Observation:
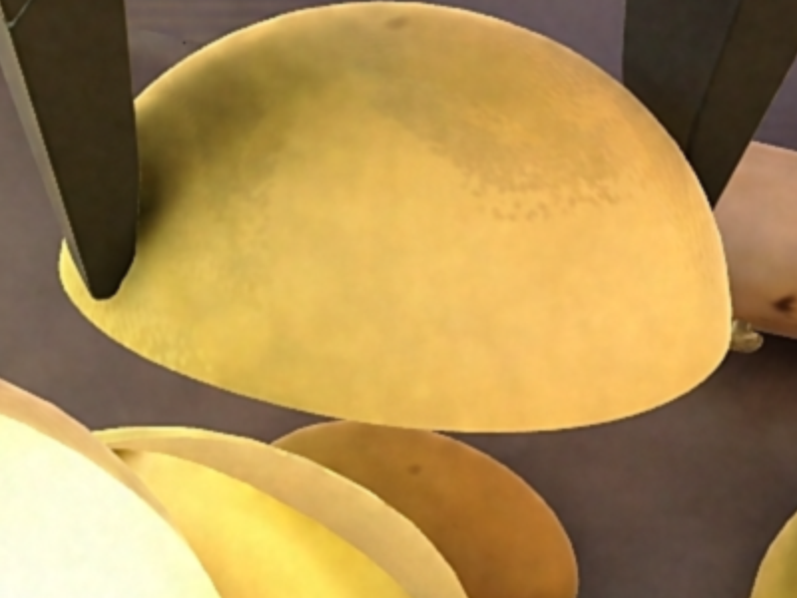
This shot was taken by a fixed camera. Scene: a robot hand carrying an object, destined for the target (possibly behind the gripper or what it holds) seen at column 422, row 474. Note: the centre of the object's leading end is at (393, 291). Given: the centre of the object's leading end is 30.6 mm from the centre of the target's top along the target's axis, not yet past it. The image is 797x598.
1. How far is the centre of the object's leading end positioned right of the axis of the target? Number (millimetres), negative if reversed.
-8.2

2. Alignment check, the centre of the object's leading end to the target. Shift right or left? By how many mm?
Right, 8.2 mm

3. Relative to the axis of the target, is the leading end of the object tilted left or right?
Right

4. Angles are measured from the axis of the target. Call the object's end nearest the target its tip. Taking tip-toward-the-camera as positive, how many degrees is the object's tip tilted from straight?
15.7 degrees

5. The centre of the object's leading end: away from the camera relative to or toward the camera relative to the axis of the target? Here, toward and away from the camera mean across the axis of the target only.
Toward

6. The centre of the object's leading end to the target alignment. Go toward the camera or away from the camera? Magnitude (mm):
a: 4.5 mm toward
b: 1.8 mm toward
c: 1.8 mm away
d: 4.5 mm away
d

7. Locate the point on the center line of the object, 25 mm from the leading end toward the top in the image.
(414, 67)

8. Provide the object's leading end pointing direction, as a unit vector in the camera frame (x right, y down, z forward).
[-0.07, 0.88, 0.47]

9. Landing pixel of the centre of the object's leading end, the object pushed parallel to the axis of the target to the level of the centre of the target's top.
(345, 484)

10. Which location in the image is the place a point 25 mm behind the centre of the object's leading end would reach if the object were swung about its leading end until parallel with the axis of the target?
(438, 108)

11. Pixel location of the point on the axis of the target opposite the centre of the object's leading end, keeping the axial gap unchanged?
(476, 282)

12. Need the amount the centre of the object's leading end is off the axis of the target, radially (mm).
9.4 mm
